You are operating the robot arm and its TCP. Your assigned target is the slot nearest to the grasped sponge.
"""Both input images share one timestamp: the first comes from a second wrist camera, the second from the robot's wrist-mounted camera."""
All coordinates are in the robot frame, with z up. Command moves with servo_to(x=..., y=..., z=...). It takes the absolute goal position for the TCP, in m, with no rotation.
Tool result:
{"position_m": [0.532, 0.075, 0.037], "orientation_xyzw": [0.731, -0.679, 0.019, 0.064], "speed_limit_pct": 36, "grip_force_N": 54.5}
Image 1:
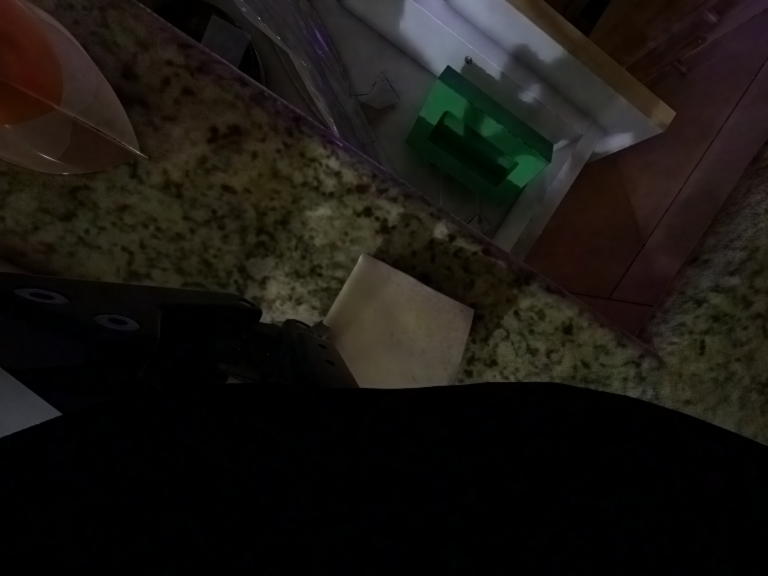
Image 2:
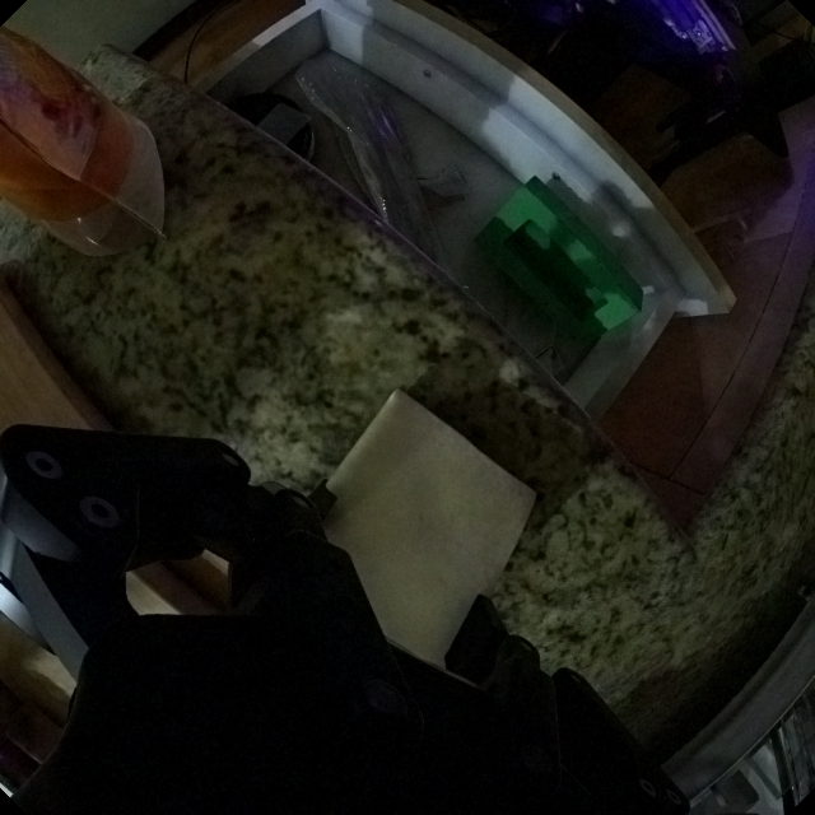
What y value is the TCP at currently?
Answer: 0.075
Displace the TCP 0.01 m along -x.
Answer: servo_to(x=0.522, y=0.075, z=0.037)
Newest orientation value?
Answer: [0.731, -0.679, 0.019, 0.064]
